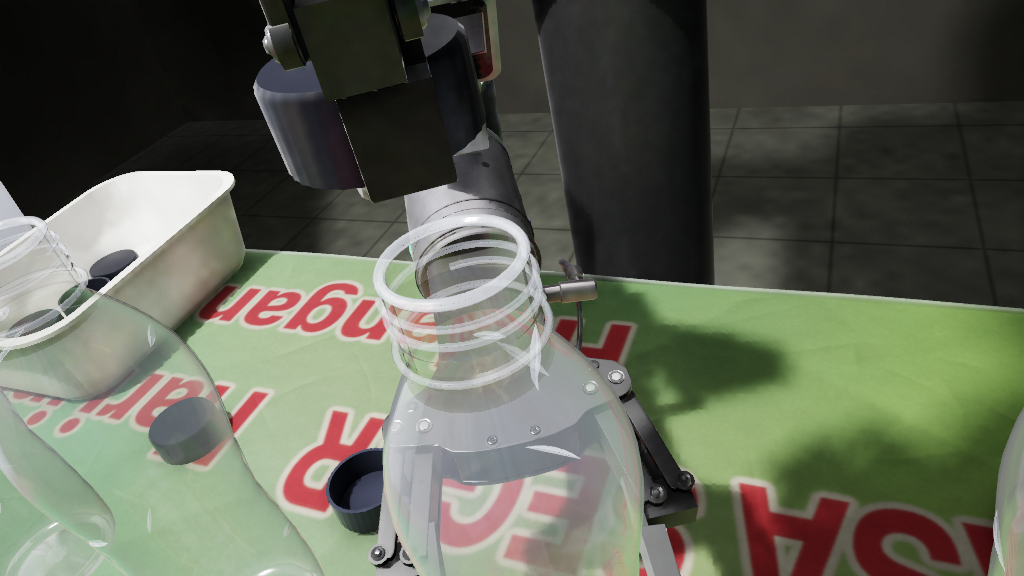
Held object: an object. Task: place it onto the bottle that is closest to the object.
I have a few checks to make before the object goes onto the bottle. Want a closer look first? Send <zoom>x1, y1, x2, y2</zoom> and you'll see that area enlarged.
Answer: <zoom>210, 30, 610, 430</zoom>
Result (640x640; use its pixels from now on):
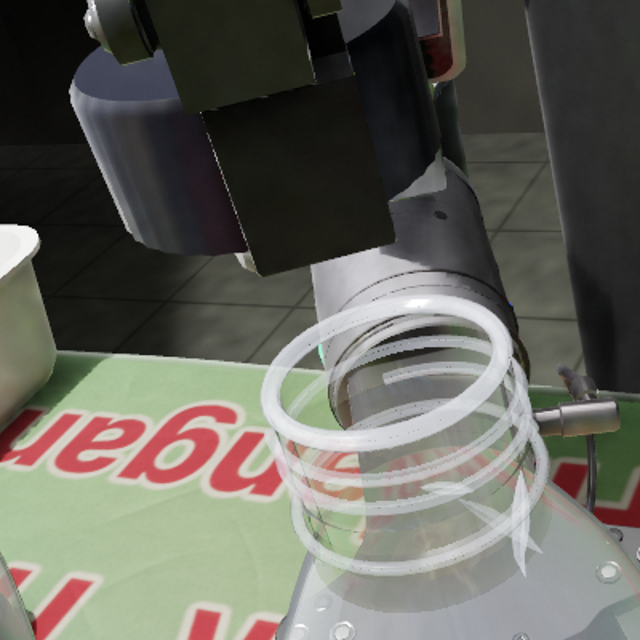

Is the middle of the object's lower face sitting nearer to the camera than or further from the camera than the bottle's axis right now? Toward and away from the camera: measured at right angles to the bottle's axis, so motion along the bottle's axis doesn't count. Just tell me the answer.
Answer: further

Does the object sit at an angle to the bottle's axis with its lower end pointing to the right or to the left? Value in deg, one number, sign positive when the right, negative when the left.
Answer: 1

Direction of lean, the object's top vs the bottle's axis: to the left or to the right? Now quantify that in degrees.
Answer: left, 1°

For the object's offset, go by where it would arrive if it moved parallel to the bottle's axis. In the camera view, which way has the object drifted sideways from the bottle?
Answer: To the left

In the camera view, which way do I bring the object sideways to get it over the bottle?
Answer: To the right

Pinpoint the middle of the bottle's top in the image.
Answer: (383, 359)

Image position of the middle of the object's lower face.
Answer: (283, 172)

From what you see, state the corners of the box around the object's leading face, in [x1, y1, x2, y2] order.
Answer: [125, 102, 441, 256]

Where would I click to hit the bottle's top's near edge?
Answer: (407, 430)

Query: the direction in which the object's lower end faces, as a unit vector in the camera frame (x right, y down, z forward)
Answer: [0.20, 0.78, 0.59]

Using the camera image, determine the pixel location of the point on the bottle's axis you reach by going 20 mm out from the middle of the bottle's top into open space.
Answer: (343, 222)

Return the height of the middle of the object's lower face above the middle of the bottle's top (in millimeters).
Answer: 24 mm

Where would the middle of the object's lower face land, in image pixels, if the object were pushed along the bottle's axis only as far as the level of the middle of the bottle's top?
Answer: (334, 332)

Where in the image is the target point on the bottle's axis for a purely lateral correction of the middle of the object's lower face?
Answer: (334, 192)
